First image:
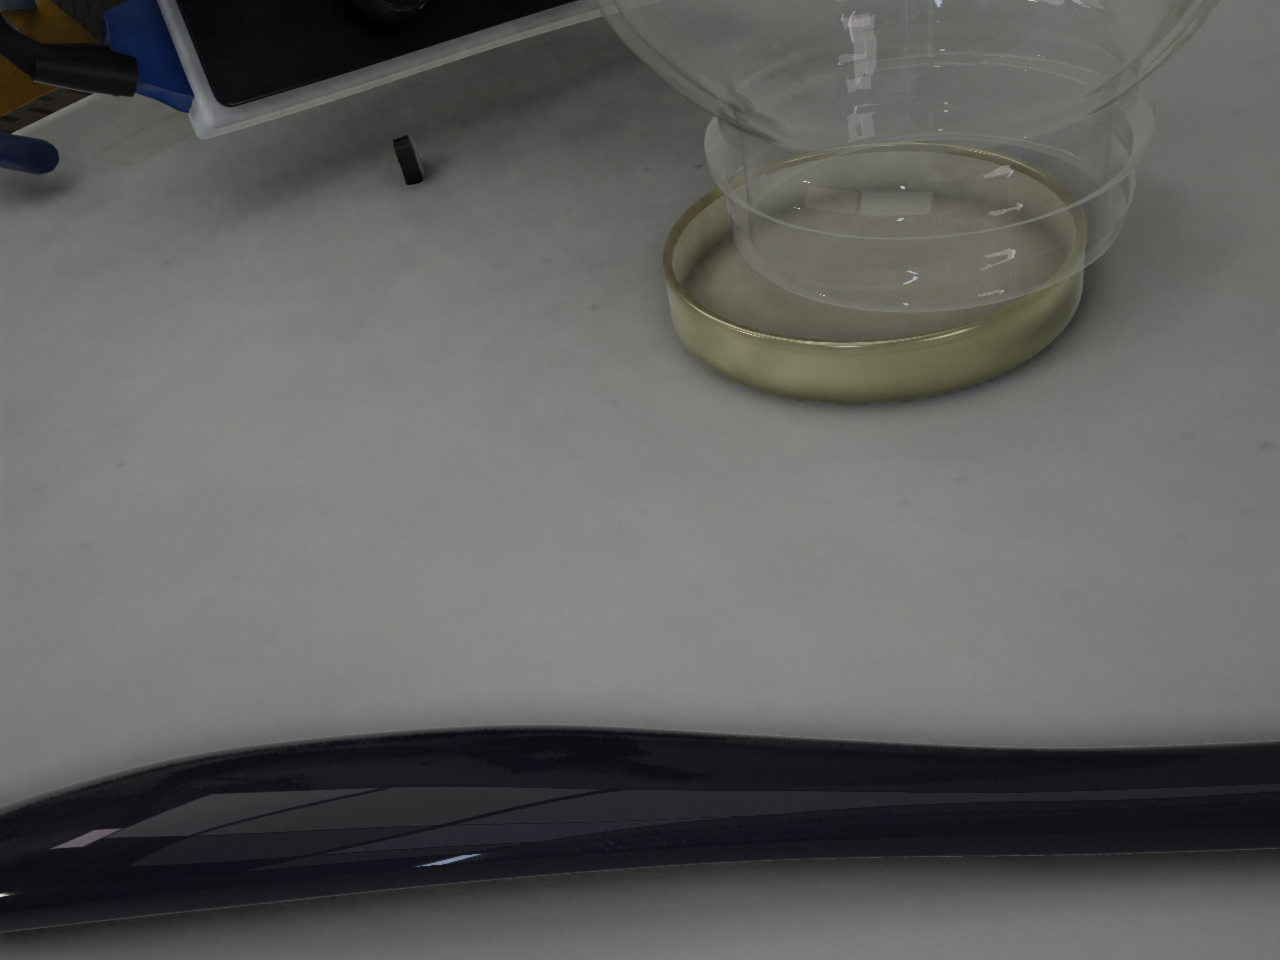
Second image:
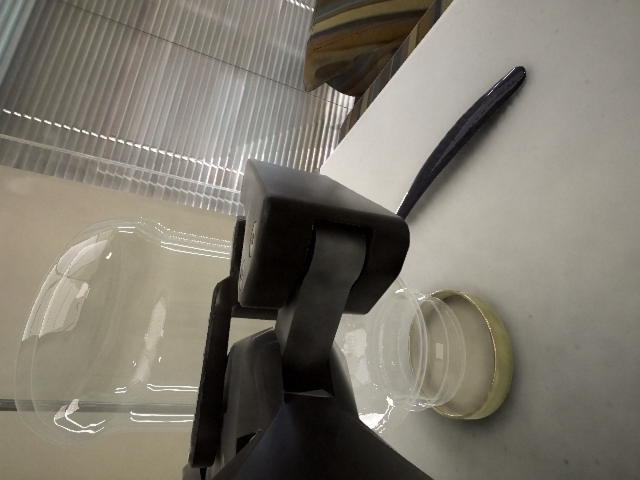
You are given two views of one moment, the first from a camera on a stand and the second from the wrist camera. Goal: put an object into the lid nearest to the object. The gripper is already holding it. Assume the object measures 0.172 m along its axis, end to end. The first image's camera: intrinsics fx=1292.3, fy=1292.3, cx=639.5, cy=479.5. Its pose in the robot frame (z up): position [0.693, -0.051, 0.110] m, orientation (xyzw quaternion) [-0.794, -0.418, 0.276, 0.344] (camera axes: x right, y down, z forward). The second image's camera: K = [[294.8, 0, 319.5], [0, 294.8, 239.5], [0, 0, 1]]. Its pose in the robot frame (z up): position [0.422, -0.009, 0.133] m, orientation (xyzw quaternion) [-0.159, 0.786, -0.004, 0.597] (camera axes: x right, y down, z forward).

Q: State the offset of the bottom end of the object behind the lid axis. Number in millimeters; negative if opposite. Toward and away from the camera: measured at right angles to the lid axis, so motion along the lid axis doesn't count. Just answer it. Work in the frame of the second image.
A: 9.2
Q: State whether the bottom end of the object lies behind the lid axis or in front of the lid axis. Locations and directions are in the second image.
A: behind
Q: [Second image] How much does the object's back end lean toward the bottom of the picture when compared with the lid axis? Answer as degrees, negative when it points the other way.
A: 1
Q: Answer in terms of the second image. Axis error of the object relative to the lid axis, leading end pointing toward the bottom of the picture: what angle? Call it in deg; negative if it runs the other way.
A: -1
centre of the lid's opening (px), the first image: (867, 230)
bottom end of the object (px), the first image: (923, 215)
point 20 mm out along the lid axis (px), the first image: (862, 110)
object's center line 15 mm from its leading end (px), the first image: (921, 122)
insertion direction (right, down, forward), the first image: [0.15, 0.78, 0.61]
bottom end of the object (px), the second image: (427, 347)
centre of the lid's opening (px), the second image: (444, 349)
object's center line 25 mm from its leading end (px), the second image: (389, 343)
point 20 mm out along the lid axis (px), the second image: (413, 346)
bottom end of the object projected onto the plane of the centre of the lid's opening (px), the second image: (432, 348)
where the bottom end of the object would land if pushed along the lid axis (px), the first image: (923, 237)
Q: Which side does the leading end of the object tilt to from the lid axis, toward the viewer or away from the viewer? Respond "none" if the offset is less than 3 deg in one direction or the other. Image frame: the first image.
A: none
